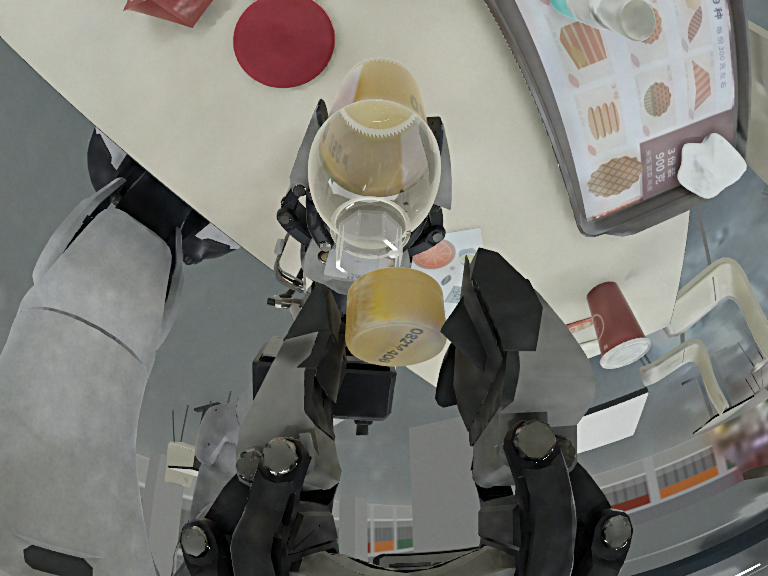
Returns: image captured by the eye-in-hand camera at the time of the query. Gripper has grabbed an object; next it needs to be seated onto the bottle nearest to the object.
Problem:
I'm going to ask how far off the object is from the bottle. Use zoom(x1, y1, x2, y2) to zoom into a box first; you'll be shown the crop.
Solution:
zoom(280, 180, 470, 370)
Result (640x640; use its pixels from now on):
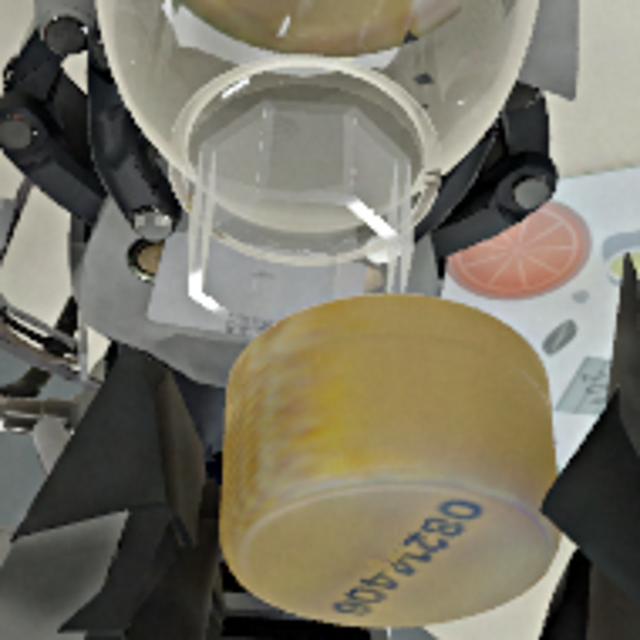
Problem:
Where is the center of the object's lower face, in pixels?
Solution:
[388, 395]
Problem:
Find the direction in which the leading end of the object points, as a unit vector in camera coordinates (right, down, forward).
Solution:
[0.00, -0.79, 0.61]
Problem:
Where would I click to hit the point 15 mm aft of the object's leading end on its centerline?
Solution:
[391, 541]
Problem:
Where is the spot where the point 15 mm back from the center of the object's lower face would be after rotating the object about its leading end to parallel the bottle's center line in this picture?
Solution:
[391, 539]
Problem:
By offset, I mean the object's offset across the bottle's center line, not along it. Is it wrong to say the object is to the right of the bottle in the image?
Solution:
No
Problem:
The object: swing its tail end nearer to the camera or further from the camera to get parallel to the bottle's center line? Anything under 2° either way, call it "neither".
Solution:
neither
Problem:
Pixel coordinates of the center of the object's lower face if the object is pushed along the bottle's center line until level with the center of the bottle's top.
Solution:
[385, 260]
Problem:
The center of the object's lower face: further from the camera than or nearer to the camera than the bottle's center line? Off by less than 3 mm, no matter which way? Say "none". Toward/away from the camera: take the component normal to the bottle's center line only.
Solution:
none
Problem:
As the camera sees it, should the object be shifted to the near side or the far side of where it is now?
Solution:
the far side
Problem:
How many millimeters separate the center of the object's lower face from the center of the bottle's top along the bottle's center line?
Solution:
16.9 mm
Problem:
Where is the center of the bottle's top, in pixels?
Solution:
[297, 273]
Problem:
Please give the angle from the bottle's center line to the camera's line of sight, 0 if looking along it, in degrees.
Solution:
47°
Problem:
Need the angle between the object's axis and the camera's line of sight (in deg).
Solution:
54°
